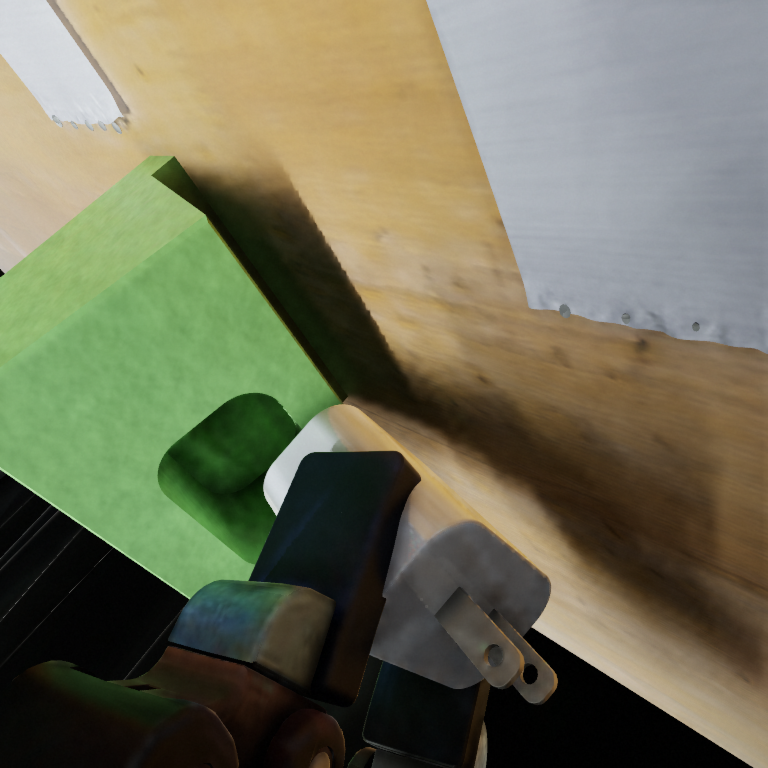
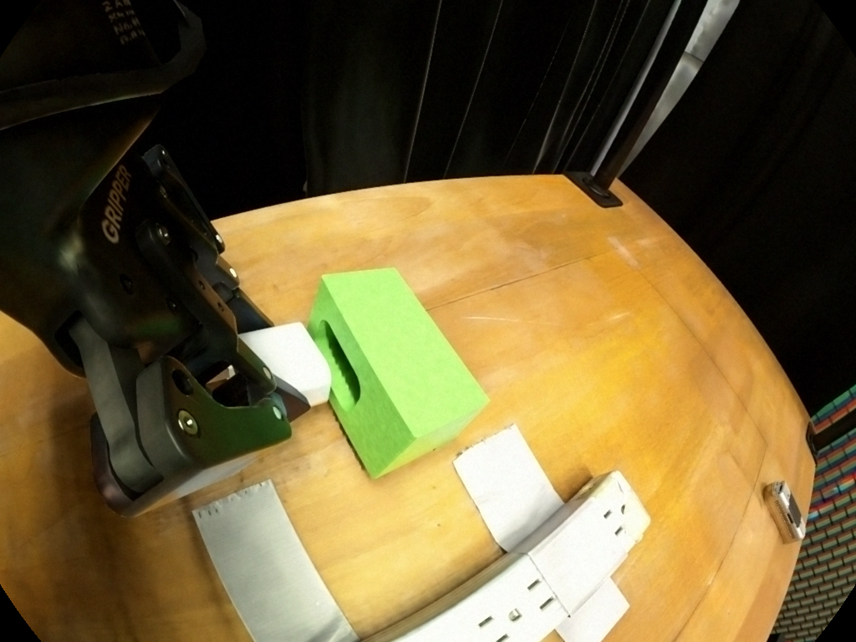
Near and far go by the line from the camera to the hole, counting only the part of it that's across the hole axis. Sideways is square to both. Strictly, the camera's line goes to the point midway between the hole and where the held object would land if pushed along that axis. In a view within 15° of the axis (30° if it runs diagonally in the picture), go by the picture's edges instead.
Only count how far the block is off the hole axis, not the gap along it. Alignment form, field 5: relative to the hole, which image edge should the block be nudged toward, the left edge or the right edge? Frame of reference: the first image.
Left edge

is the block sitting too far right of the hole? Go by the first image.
yes

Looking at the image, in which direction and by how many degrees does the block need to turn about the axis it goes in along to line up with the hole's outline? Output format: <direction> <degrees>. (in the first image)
clockwise 11

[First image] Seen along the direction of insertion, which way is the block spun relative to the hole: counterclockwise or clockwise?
It's spun counterclockwise.

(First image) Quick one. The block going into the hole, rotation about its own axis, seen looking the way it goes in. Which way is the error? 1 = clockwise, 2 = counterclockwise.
2

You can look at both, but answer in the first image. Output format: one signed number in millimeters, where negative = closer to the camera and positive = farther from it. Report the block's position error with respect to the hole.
13

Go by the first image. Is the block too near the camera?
No

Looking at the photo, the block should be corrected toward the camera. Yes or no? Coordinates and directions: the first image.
Yes

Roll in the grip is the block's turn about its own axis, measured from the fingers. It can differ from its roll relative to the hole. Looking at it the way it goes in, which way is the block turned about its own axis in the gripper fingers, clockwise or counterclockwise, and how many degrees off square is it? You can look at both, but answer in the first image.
8° counterclockwise
